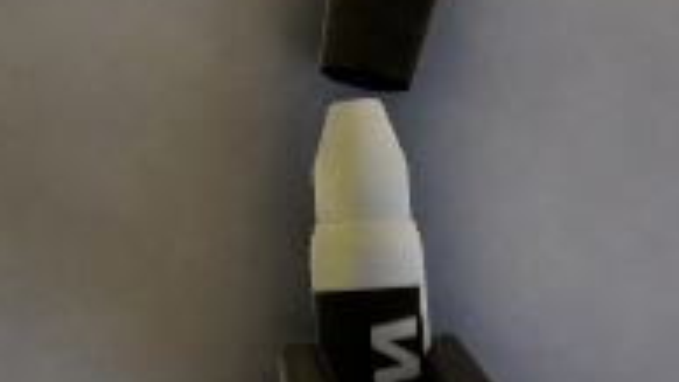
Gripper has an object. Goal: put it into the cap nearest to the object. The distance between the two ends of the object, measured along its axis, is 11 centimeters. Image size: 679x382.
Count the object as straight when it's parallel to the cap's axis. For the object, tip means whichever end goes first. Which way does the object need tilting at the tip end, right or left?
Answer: Right

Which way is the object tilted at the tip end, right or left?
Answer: Left

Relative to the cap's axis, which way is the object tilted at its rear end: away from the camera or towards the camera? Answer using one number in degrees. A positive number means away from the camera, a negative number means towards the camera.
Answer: 2

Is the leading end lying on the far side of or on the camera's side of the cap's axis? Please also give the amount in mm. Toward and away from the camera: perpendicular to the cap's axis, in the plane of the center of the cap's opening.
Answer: Unclear from this view: somewhere between 10.0 mm to the camera's side and 1.0 mm to the far side. I'd look again from closer, or from another side.

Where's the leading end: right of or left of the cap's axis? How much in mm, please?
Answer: 0.7 mm left

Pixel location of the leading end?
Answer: (355, 103)

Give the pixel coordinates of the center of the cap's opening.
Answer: (365, 77)

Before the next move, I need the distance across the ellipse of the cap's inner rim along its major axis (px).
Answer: 92

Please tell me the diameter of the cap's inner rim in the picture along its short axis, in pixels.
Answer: 21

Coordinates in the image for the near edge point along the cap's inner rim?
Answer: (367, 66)

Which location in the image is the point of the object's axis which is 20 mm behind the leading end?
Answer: (364, 232)

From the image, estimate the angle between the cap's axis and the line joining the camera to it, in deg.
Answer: 77

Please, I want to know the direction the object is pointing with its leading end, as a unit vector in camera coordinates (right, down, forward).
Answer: [-0.06, -1.00, 0.07]

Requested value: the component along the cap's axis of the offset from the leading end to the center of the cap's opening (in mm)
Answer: 5.3

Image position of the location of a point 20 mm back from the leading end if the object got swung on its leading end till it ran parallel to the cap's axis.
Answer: (328, 229)

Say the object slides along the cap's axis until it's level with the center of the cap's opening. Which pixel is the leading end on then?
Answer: (362, 70)
